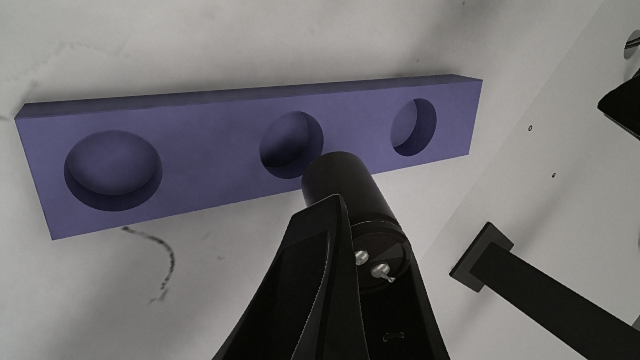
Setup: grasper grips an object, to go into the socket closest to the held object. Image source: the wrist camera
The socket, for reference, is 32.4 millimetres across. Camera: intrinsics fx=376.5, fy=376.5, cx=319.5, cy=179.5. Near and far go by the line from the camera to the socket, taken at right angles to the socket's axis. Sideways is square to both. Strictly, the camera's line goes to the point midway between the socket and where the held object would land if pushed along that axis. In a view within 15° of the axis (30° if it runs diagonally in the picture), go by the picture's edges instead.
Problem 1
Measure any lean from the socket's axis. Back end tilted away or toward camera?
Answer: toward
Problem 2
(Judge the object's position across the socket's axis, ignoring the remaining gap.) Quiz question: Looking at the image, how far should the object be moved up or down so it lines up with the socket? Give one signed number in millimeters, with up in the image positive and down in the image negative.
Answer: +1 mm
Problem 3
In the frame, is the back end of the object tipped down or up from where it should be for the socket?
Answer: down
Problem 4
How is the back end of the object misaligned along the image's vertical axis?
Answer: Tilted down
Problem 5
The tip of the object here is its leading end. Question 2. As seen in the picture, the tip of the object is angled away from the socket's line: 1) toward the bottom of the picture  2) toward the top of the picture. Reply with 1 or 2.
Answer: 2
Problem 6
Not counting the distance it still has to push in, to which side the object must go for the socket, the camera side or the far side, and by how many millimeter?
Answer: To the camera side, 10 mm.
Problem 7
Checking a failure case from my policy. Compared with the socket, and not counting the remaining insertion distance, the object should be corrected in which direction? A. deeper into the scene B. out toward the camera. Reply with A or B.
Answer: B
